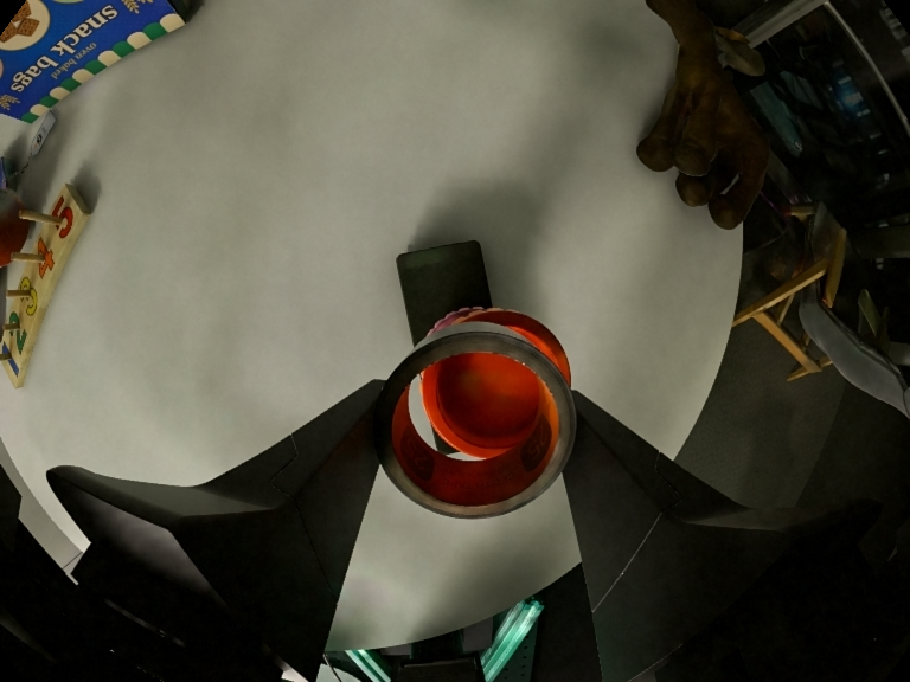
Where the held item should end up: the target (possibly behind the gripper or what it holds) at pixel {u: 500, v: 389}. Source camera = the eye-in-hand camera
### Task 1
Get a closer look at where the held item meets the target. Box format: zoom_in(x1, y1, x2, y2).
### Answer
zoom_in(270, 270, 670, 670)
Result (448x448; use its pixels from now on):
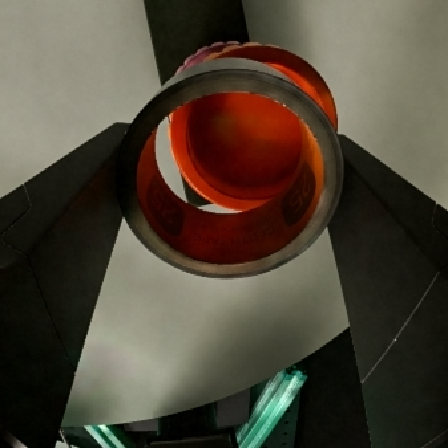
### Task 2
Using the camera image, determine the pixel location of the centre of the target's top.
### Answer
(258, 133)
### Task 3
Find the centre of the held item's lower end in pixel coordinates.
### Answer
(228, 147)
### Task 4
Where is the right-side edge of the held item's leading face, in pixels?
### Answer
(318, 146)
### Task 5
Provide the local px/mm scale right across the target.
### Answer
3.4
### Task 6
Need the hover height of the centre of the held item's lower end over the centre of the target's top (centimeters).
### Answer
1.17 cm
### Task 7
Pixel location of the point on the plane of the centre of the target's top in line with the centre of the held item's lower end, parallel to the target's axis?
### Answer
(222, 136)
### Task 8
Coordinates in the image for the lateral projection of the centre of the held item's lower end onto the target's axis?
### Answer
(268, 143)
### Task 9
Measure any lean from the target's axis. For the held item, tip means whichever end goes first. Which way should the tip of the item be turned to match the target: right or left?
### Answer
Left
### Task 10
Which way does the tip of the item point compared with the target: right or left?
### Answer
Right
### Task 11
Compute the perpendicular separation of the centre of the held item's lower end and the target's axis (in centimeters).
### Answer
1.04 cm
